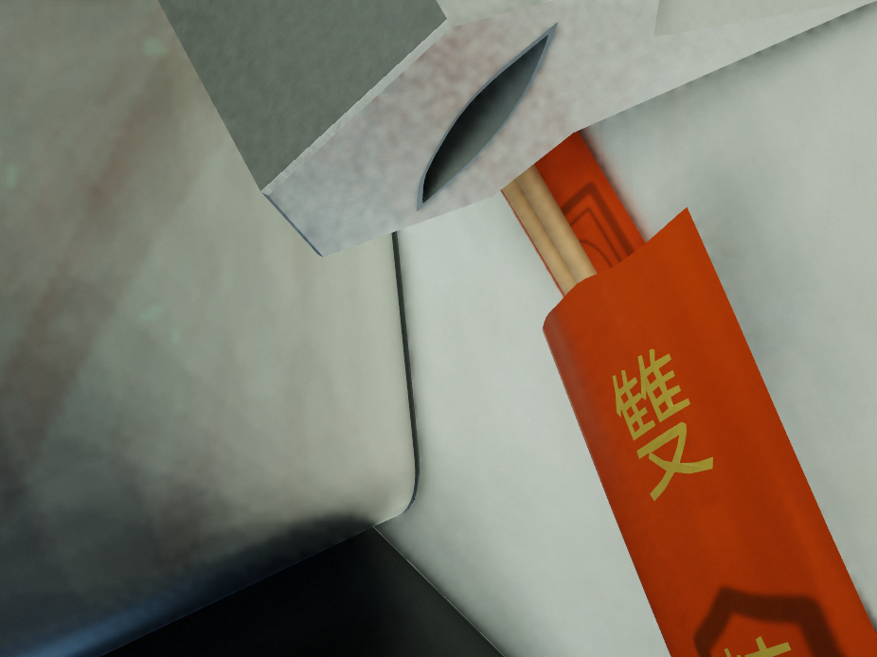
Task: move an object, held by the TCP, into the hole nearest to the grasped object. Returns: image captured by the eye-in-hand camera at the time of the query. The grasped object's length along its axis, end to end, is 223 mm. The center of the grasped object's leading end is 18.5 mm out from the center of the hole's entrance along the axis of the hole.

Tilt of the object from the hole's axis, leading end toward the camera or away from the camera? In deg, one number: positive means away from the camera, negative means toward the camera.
+7
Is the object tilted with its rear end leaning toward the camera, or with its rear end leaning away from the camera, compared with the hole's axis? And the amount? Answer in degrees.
7° toward
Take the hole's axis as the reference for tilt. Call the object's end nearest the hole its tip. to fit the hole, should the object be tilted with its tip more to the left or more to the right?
left
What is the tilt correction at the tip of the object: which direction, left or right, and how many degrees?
Left, 8°
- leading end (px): [603, 269]
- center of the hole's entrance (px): [475, 129]
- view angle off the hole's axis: 70°
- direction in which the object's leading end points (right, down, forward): [-0.33, -0.91, 0.27]
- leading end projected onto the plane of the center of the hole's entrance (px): [510, 111]
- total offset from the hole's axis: 3.9 mm
